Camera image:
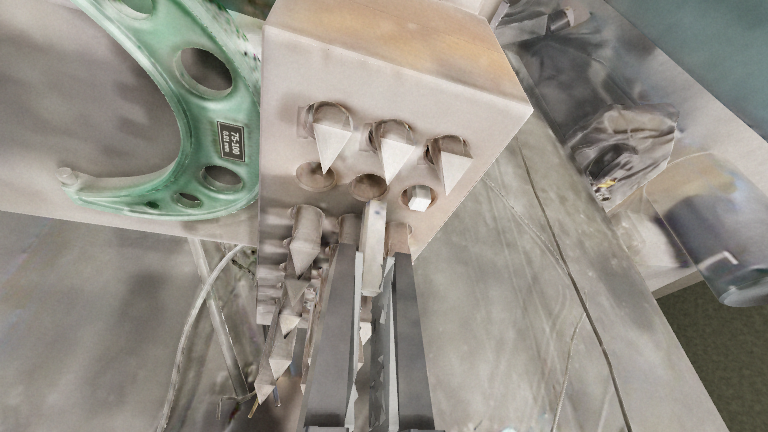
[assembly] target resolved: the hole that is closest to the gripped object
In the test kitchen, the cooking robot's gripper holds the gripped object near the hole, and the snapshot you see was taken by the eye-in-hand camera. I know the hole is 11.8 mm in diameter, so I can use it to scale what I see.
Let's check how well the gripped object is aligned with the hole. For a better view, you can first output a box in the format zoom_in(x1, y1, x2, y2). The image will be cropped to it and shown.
zoom_in(260, 160, 460, 360)
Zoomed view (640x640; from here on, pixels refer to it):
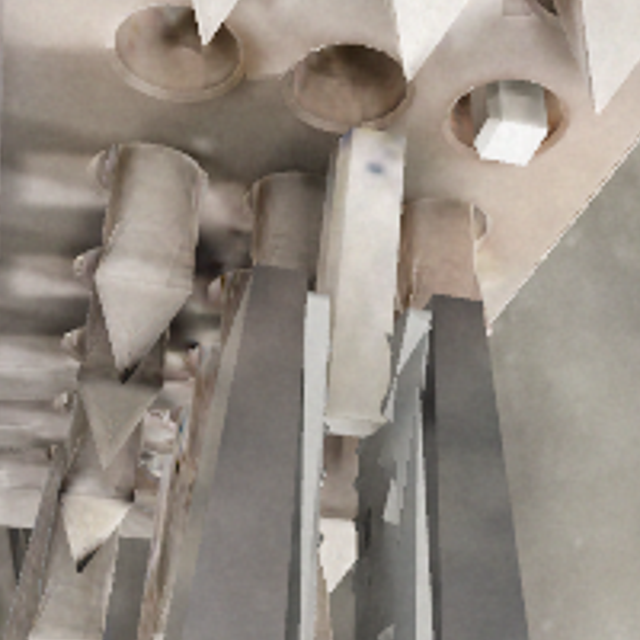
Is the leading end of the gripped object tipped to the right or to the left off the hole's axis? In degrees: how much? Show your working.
Leading end at (366, 145)
20 mm back along its center line: (348, 347)
If it were straight, that would be at (364, 331)
The difference has a component of 15.9 px to the left
At about 11.85 px/mm, that's 15.9 / 11.85 = 1.3 mm
Its back end leans asin(1.3 / 20) = 4° that way, so its leading end points to the right
So: 4 deg right
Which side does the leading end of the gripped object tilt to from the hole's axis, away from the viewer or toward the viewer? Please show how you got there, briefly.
If it were straight, the gripped object would be seen about 51° from end-on
It's seen about 61° from end-on
Its back end leans 61 - 51 = 10° away from the viewer, so its leading end points toward the viewer
So: toward
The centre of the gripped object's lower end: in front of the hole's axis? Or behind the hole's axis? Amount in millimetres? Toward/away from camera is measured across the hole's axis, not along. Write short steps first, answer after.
Leading end at (366, 145), hole at (348, 90)
Gap along the axis ≈ 6.9 mm
Pushed straight in, it lands at (366, 91)
Its miss has a component of 0.3 px away from the viewer
Scale that way ≈ 6.84 px/mm
Offset = 0.3 / 6.84 = 0.0 mm
So: 0.0 mm
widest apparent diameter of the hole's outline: 122 px
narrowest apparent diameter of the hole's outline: 81 px
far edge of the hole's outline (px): (348, 129)
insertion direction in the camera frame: [-0.01, -0.79, 0.61]
